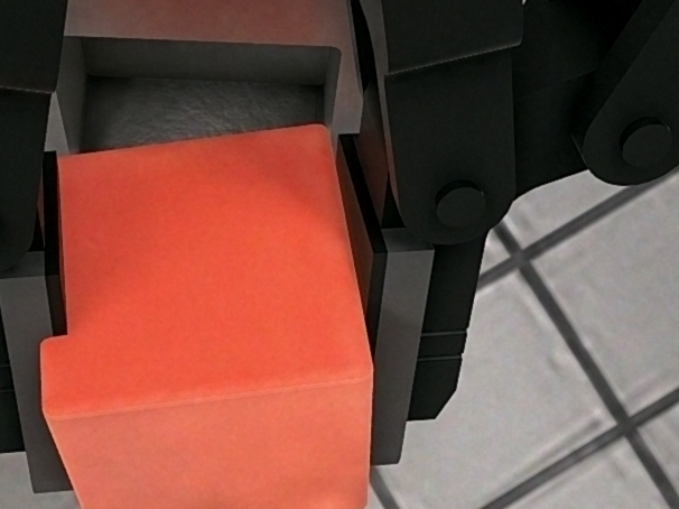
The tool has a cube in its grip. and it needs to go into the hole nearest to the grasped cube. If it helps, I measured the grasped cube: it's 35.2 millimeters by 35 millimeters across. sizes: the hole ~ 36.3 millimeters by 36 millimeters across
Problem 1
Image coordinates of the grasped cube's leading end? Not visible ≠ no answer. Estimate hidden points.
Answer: (194, 226)

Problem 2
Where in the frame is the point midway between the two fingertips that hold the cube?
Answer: (209, 394)

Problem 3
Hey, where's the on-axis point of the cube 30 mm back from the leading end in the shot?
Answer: (216, 428)

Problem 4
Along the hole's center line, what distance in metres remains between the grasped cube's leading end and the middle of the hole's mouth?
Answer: 0.0159 m

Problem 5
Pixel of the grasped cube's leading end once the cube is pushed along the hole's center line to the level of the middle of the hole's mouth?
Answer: (200, 120)

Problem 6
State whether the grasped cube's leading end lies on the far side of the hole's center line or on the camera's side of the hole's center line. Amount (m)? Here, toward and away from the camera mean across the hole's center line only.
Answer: Camera's side, 0.0003 m

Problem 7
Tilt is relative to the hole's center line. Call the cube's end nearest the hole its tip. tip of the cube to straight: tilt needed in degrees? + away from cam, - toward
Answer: -11°

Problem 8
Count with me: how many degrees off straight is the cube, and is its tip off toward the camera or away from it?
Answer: 11 degrees, away from the camera.

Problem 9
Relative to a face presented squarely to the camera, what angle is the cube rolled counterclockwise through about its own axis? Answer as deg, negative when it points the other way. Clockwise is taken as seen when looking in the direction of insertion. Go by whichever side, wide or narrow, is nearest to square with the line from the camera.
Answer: +2

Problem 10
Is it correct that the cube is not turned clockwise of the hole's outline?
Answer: Yes

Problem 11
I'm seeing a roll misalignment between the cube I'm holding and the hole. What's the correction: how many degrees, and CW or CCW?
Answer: 4° CW

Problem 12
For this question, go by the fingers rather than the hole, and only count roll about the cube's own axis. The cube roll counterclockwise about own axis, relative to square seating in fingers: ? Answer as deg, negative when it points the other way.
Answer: +6

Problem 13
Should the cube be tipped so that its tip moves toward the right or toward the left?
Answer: Its tip should move toward the right.

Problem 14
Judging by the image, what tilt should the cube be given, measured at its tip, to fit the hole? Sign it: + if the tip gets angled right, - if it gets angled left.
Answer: 8°

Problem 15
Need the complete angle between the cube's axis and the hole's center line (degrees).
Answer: 13 degrees
